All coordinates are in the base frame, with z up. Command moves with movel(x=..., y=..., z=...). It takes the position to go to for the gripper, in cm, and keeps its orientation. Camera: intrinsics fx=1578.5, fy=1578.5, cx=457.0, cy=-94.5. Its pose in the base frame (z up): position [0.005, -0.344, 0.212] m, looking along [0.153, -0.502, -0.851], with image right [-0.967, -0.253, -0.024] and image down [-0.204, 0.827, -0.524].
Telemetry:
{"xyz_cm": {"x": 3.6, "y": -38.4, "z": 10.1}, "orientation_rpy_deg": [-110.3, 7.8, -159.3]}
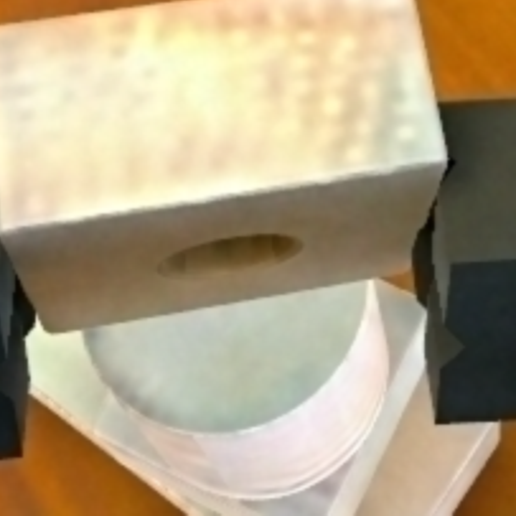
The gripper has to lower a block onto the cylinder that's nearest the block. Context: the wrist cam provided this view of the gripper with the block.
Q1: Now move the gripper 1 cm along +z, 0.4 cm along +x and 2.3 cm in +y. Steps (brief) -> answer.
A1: Now at {"x": 3.6, "y": -38.4, "z": 10.1}
Move by {"x": 0.4, "y": 2.3, "z": 1.0}
x: 3.6 + 0.4 = 4.0
y: -38.4 + 2.3 = -36.1
z: 10.1 + 1.0 = 11.1
So: movel(x=4.0, y=-36.1, z=11.1)
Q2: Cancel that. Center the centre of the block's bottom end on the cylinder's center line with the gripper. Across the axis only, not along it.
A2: movel(x=4.1, y=-38.6, z=10.1)
